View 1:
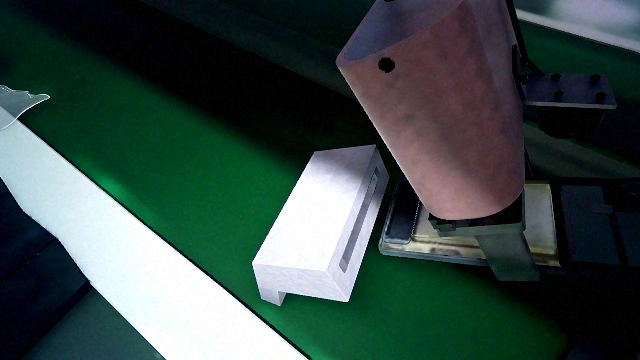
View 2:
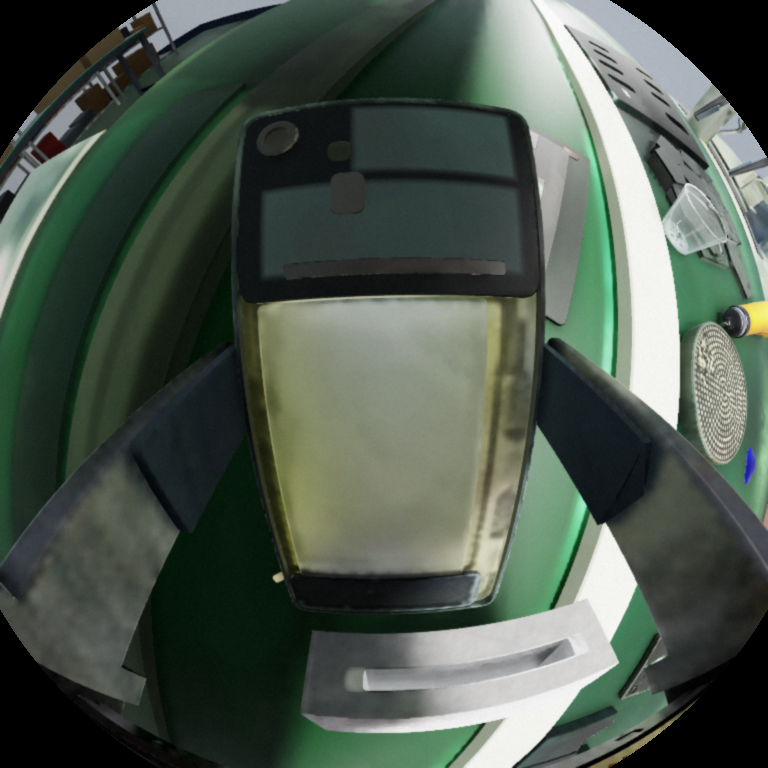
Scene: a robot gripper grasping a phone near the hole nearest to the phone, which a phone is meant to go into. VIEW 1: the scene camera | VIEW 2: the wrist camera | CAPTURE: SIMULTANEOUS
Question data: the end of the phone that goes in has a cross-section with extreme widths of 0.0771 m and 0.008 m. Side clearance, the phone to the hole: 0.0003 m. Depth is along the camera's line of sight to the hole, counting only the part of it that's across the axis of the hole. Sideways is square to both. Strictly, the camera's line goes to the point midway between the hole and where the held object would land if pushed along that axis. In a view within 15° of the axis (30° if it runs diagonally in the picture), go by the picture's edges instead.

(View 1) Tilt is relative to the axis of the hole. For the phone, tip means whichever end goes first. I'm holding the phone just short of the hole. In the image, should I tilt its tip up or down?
Down
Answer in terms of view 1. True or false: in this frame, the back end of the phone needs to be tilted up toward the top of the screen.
True
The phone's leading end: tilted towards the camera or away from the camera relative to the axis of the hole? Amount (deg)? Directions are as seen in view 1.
5° towards
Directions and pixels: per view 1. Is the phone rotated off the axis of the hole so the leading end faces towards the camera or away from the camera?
Towards
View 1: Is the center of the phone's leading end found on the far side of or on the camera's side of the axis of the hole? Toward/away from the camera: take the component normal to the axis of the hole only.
Far side
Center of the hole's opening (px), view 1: (362, 214)
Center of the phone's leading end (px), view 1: (388, 212)
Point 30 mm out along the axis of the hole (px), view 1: (403, 214)
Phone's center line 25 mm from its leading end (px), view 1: (420, 214)
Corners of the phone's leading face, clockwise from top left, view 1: (397, 177), (399, 183), (379, 254), (376, 247)
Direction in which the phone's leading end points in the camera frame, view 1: [-0.88, -0.01, 0.47]
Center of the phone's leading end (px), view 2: (394, 607)
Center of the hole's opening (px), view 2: (476, 671)
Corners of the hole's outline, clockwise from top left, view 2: (363, 669), (568, 637), (575, 655), (362, 690)
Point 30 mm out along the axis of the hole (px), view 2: (499, 641)
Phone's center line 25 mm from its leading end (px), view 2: (394, 567)
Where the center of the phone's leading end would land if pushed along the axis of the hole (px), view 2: (394, 611)
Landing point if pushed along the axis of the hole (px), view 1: (384, 212)
